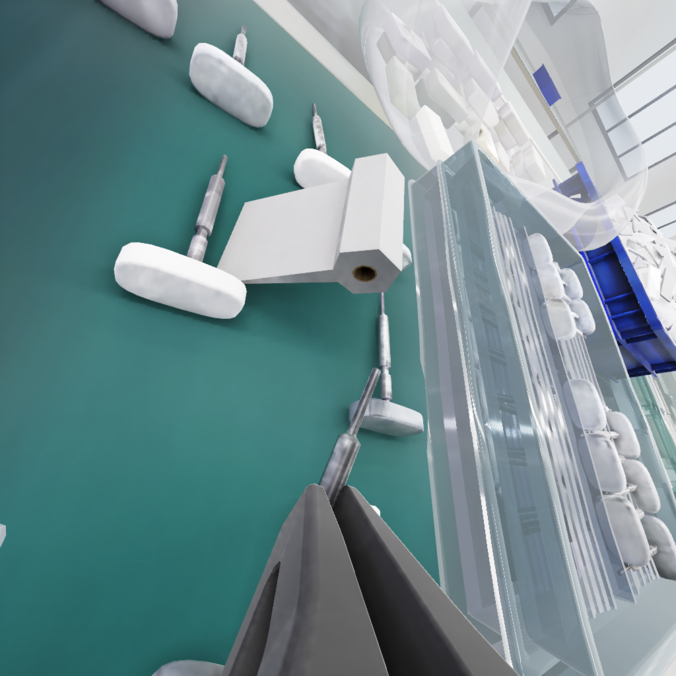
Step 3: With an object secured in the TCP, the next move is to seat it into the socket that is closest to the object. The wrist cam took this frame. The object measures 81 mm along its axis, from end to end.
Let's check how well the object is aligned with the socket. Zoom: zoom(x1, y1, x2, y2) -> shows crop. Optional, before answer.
zoom(190, 190, 520, 520)
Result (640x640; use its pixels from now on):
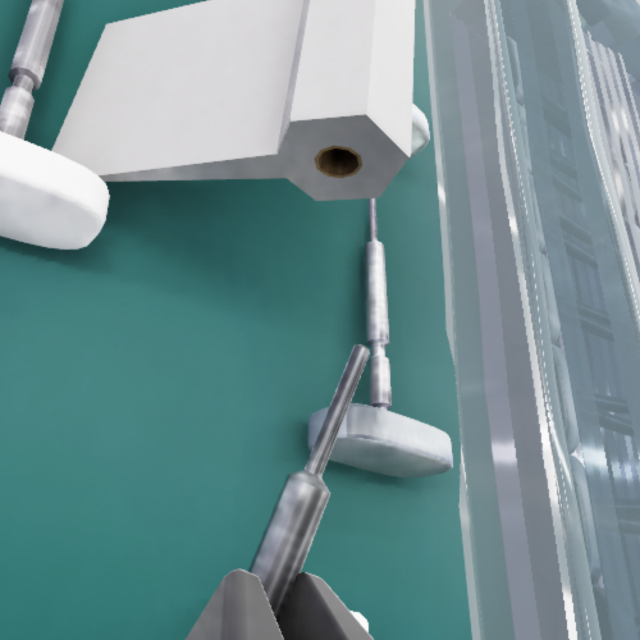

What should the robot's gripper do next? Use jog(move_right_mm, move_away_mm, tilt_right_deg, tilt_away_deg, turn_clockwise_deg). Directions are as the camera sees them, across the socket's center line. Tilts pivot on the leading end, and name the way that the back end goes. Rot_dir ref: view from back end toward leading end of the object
jog(-6.1, 1.5, 17, -9, 0)
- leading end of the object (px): [363, 346]
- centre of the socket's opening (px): [338, 162]
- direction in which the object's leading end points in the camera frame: [0.40, -0.87, 0.28]
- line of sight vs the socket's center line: 49 degrees
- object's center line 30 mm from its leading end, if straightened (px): [346, 600]
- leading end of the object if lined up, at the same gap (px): [318, 346]
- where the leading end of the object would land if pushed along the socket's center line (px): [375, 158]
